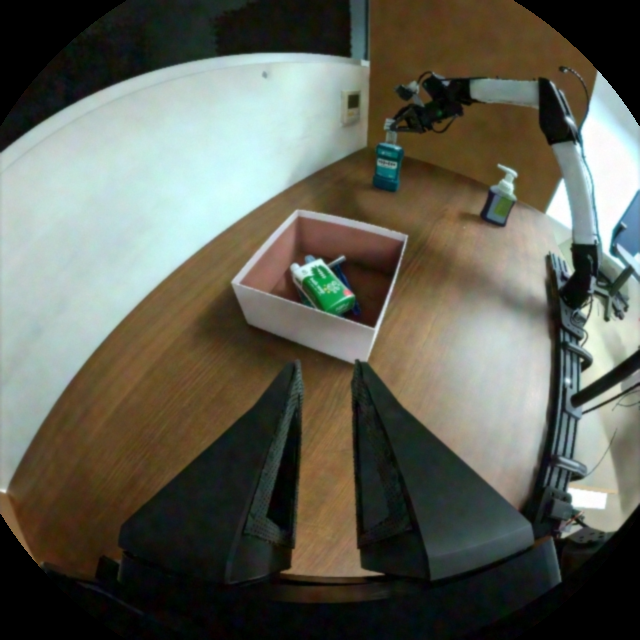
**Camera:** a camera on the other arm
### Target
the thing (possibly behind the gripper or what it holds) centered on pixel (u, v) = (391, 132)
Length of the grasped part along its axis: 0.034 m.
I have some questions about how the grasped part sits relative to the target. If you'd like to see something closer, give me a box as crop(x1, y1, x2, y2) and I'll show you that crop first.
crop(330, 70, 430, 170)
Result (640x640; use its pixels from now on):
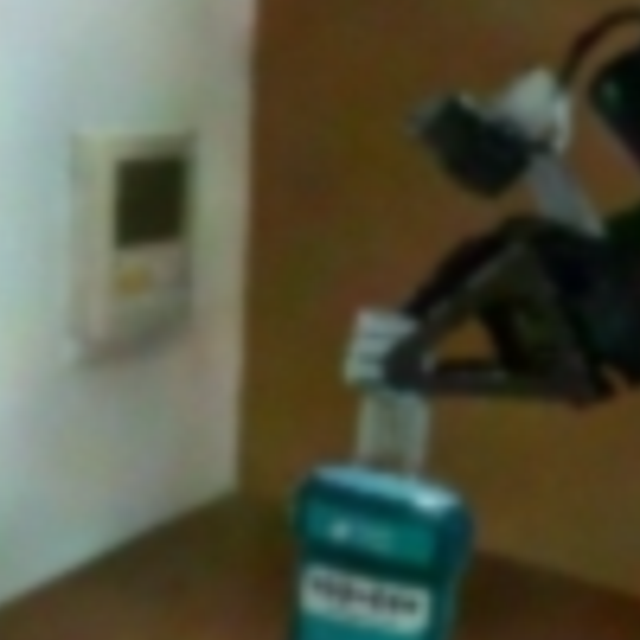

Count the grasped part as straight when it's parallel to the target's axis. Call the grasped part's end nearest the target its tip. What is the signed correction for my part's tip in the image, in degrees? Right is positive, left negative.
7.5°

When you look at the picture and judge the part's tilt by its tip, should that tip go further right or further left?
The tip should go further right.

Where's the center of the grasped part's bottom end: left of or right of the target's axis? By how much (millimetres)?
Can't tell exactly from this view: probably between 7.0 mm left and 4.0 mm right. I'd look again from closer, or from another side.

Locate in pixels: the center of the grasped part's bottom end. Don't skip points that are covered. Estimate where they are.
(383, 392)

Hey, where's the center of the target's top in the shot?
(396, 402)

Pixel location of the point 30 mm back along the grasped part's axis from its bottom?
(399, 326)

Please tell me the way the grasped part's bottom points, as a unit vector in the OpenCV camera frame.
[-0.13, 0.62, 0.77]

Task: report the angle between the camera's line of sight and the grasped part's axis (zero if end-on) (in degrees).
83.9 degrees

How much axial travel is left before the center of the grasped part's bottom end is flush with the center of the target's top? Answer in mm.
Can't tell exactly from this far: about 0 to 21 mm. A closer look would settle it.

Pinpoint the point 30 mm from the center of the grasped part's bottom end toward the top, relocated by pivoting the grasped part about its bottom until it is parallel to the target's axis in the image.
(389, 324)

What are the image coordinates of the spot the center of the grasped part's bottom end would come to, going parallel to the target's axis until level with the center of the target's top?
(382, 399)
